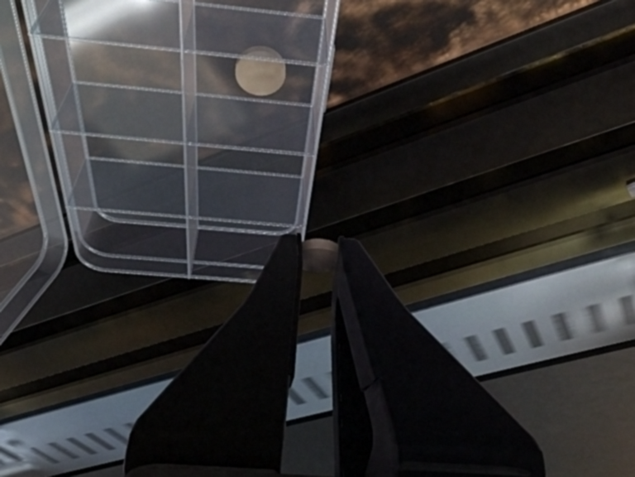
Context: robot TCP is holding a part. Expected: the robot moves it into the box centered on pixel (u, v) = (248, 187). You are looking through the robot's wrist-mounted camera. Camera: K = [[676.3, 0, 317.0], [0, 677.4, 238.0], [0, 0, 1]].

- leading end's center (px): (318, 246)
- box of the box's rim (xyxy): [186, 144, 313, 225]
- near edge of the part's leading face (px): (319, 234)
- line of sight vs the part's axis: 61.4°
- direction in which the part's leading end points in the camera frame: [0.02, -0.87, 0.49]
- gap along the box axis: 15.7 mm
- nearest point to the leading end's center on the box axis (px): (243, 233)
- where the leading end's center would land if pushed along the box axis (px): (317, 200)
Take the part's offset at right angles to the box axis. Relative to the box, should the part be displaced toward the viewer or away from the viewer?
Toward the viewer
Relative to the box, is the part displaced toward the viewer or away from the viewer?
Away from the viewer
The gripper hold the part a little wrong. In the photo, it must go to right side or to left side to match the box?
Left side
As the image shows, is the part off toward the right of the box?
Yes
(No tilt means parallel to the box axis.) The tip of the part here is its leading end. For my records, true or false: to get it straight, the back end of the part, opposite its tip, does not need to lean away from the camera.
True
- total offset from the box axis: 18.1 mm
